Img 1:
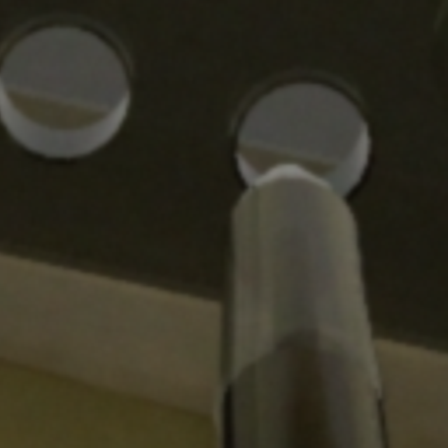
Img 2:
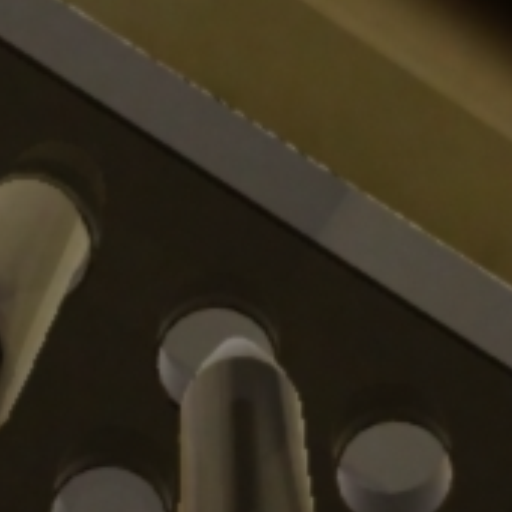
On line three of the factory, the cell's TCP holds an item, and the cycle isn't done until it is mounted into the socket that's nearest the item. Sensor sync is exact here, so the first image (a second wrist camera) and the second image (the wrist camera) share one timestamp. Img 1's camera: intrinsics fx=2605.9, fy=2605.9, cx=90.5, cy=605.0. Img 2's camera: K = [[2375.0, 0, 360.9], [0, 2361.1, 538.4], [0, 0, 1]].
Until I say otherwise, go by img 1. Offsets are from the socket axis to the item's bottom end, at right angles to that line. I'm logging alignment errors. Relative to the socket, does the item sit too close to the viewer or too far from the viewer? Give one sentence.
It sits too far from the viewer.
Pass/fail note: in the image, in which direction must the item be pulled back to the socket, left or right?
Right
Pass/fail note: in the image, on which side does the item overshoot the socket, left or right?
Left
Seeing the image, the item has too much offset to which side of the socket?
The left
